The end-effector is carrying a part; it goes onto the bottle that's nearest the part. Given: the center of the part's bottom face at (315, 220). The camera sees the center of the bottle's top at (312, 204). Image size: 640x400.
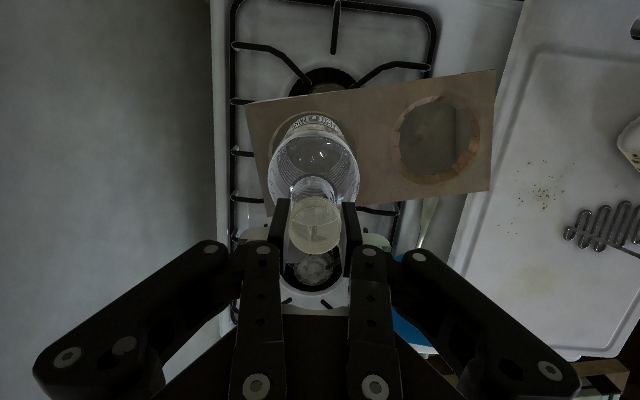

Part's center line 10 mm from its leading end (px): (315, 228)
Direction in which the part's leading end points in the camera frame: [-0.02, -0.32, 0.95]
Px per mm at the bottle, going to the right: 1.9
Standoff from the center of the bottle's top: 0.0043 m
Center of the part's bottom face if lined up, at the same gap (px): (312, 207)
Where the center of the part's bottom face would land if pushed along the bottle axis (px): (315, 217)
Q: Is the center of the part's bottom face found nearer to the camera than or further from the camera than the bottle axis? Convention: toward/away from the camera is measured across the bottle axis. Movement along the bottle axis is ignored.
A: Further
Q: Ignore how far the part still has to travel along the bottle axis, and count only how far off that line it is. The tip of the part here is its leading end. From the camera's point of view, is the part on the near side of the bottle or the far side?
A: The far side.
